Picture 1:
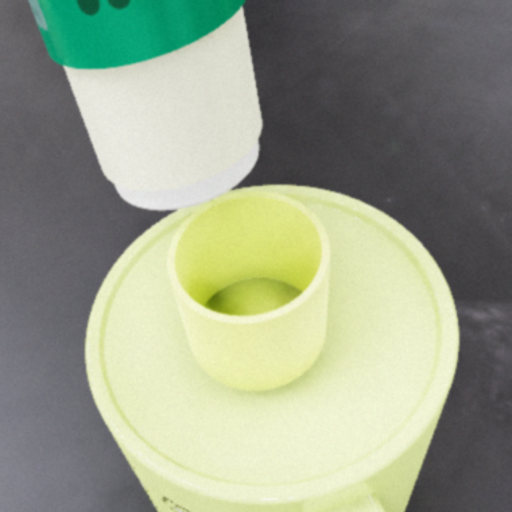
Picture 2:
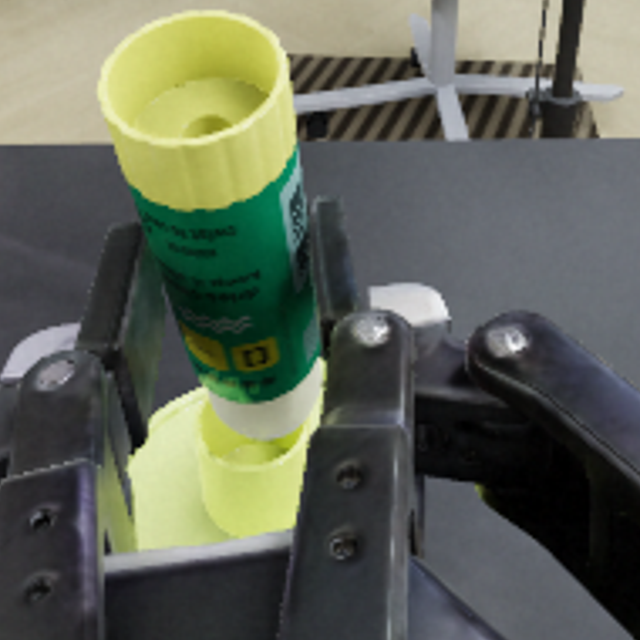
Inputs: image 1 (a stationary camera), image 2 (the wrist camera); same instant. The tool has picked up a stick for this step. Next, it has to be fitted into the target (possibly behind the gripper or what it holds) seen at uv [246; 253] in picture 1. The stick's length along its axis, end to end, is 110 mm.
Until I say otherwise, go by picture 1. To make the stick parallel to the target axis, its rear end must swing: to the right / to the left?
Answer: Right
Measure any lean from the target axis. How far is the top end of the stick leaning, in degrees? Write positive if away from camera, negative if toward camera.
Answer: +14°
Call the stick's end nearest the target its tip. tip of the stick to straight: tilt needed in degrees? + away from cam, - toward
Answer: +14°
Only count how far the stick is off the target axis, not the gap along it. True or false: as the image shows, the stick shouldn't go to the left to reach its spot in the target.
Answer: True
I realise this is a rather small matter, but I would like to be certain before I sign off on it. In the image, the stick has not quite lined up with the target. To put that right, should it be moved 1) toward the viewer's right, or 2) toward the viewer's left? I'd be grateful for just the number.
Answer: 1
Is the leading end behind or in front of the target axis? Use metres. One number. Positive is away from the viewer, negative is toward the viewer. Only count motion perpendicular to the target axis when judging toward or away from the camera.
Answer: 0.0048
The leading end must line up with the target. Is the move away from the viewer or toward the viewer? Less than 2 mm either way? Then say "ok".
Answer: Toward
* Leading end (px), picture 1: (186, 166)
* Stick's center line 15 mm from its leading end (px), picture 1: (163, 82)
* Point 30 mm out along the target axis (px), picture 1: (232, 132)
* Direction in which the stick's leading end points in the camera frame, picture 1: [0.27, 0.64, 0.72]
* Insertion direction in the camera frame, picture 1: [0.19, 0.44, 0.88]
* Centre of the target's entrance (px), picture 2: (252, 419)
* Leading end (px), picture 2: (267, 390)
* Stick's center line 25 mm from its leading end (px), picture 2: (255, 339)
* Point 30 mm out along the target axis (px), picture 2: (245, 337)
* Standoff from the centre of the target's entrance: 0.0201 m
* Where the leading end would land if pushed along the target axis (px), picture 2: (271, 444)
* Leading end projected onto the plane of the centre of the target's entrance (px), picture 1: (201, 241)
